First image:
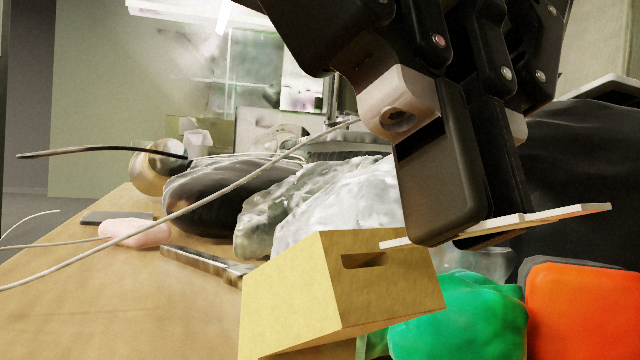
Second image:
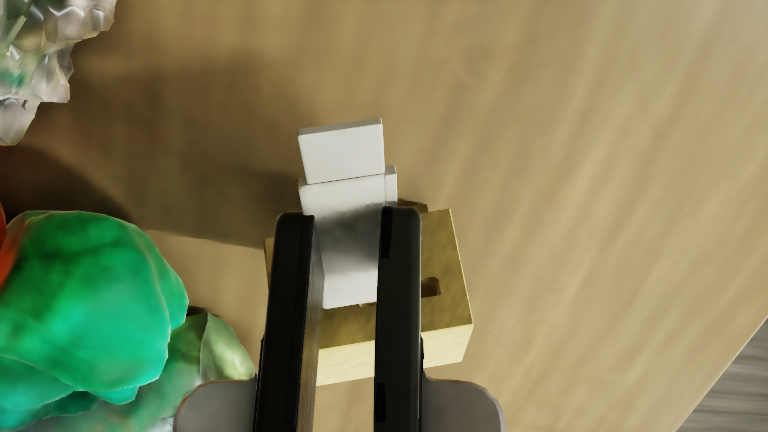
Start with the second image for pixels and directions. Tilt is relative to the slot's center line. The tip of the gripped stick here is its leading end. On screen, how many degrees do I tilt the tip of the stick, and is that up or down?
11°, up
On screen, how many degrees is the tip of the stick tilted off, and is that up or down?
11°, down
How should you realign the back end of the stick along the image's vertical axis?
Tilt it down
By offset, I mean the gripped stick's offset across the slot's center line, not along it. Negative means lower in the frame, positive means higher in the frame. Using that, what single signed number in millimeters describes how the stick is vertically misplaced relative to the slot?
-3.2 mm
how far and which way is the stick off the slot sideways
7.8 mm left
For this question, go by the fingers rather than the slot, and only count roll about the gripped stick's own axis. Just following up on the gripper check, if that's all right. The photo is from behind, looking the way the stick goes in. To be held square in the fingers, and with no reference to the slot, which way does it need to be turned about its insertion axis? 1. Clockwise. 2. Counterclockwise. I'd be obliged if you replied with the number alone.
1
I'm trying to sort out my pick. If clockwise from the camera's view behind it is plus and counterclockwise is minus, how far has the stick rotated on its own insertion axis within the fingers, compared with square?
-11°
